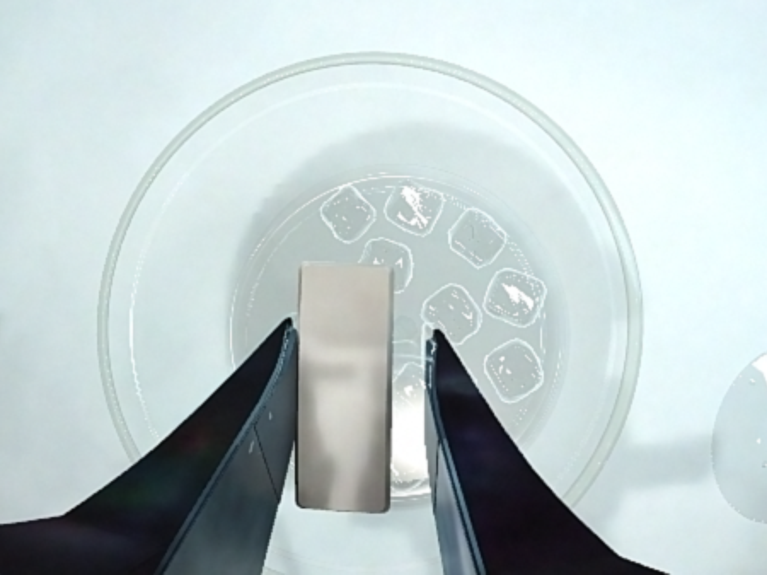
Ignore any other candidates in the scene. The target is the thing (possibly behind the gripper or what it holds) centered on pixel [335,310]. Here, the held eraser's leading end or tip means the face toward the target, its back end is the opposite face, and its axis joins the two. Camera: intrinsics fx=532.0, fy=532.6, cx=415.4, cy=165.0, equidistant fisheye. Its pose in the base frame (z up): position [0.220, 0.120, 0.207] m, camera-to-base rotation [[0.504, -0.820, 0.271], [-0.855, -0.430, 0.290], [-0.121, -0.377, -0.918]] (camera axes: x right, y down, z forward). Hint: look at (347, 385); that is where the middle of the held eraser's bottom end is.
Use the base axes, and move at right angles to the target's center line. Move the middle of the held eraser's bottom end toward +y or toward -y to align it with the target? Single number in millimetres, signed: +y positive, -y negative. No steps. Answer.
16

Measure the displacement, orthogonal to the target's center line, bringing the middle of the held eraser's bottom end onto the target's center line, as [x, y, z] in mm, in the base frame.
[11.8, 15.7, 0.0]

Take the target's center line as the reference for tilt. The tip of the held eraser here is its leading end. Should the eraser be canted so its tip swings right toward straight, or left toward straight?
Right

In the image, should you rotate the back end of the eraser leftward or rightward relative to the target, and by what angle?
Leftward, 8°

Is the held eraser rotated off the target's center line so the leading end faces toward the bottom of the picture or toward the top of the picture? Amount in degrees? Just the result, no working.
Up, 7°

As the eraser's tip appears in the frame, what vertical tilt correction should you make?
Tip tilted down

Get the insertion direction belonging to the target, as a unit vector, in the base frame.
[0.00, 0.00, -1.00]

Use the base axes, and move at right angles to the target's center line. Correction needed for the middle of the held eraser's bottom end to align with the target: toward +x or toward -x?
+x

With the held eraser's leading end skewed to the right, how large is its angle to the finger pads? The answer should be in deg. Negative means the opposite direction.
0

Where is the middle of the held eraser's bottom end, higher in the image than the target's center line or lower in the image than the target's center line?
Lower

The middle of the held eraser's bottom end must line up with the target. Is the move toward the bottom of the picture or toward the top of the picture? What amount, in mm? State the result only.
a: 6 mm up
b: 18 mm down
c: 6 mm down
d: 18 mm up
d
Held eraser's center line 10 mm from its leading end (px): (342, 392)
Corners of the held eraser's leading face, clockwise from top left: (307, 264), (394, 267), (390, 499), (303, 494)
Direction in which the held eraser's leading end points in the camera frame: [-0.02, 0.27, 0.96]
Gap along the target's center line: 17 mm
